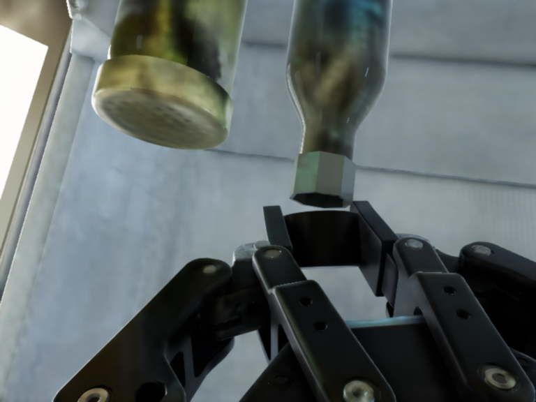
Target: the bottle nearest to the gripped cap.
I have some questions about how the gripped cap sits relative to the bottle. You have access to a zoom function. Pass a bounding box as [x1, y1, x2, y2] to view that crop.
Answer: [260, 160, 380, 280]
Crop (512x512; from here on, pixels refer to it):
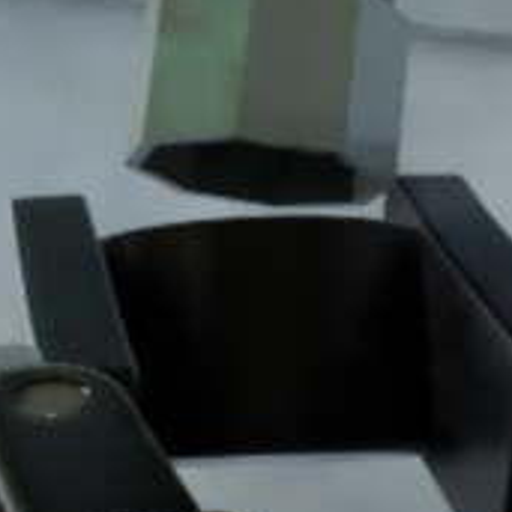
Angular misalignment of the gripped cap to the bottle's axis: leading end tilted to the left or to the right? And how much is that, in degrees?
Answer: 9° left
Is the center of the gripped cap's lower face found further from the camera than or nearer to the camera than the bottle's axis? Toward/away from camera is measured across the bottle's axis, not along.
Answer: nearer
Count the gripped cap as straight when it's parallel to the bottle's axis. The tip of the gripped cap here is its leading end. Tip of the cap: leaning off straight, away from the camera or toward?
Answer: Toward
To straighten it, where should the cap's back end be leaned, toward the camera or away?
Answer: It should be leaned toward the camera.
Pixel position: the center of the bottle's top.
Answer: (256, 176)
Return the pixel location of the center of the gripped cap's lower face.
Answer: (250, 240)
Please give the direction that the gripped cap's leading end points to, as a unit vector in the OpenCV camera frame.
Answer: [-0.04, -0.98, 0.18]
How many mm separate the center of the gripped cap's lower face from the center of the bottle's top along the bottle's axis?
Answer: 7.1 mm
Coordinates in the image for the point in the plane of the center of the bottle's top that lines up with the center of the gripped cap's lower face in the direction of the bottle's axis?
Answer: (258, 166)
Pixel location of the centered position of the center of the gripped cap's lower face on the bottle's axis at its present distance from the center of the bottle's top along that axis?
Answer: (248, 248)
